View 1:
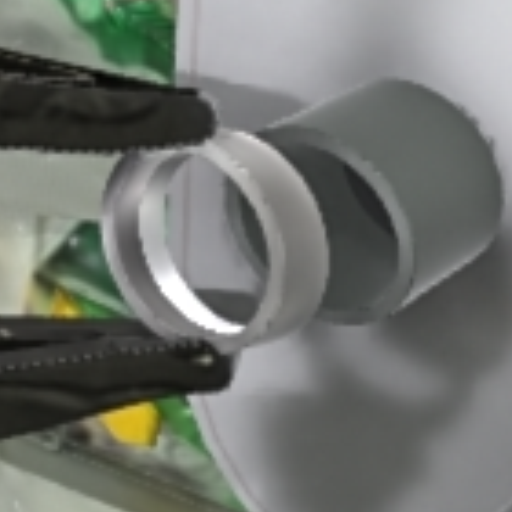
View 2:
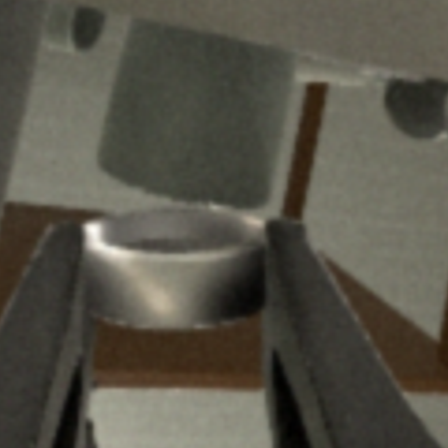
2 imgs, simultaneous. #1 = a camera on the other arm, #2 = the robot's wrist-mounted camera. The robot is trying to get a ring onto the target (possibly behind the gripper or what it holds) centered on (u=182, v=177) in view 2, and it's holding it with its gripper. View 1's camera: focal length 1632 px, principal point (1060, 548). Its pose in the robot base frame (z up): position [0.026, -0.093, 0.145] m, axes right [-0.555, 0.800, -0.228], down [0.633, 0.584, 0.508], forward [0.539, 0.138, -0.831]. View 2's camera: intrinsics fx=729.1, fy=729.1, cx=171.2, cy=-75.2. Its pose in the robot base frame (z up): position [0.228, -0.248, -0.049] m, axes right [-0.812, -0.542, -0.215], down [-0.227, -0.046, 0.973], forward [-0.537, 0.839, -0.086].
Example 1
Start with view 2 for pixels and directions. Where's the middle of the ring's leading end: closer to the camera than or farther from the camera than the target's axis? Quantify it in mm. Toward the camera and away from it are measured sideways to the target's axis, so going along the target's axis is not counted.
7.4 mm closer

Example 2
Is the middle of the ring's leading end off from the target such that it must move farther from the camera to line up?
Yes

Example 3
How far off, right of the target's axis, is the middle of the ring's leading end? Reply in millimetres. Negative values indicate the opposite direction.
0.4

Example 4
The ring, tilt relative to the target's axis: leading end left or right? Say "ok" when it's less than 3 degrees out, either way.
Left

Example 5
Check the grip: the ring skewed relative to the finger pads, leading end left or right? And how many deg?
0 degrees
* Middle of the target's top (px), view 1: (318, 229)
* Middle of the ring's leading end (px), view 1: (239, 238)
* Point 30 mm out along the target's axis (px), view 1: (151, 324)
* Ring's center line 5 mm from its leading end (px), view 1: (208, 243)
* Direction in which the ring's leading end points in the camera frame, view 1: [0.28, -0.30, 0.91]
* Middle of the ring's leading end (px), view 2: (174, 229)
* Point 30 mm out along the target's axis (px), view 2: (137, 389)
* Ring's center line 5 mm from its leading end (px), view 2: (174, 268)
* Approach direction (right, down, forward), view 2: [0.22, -0.97, 0.09]
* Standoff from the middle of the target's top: 5.1 mm
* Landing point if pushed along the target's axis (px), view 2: (182, 191)
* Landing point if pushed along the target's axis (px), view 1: (265, 224)
